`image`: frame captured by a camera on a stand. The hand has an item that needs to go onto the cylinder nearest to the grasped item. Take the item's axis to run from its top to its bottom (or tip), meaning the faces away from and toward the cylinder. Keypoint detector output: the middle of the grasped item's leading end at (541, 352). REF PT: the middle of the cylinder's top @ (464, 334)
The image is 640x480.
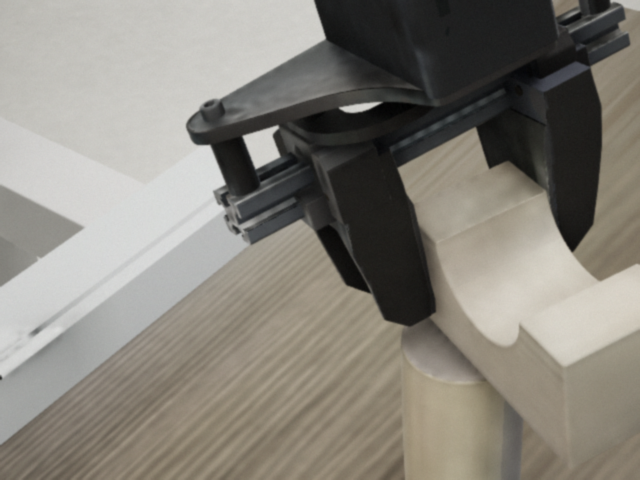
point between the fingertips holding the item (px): (475, 269)
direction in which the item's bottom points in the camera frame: [0.18, 0.77, 0.61]
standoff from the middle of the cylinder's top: 3.9 mm
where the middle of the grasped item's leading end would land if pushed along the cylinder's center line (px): (541, 364)
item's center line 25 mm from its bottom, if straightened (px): (545, 265)
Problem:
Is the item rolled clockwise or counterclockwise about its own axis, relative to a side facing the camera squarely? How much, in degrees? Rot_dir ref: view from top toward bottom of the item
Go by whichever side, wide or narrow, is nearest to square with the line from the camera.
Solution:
counterclockwise, 31°
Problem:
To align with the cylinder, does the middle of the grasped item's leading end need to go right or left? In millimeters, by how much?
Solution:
left, 17.4 mm
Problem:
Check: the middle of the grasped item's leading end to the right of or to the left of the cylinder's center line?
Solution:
right
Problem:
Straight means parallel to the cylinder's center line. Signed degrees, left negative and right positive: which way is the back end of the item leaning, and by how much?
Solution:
-5°
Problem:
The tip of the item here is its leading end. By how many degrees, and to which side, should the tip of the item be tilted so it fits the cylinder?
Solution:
5° to the left
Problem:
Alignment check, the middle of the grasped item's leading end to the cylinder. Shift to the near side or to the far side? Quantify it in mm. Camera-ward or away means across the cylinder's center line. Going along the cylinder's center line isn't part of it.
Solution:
far side, 8.9 mm
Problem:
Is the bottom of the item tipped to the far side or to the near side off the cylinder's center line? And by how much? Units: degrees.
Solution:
far side, 1°
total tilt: 6°
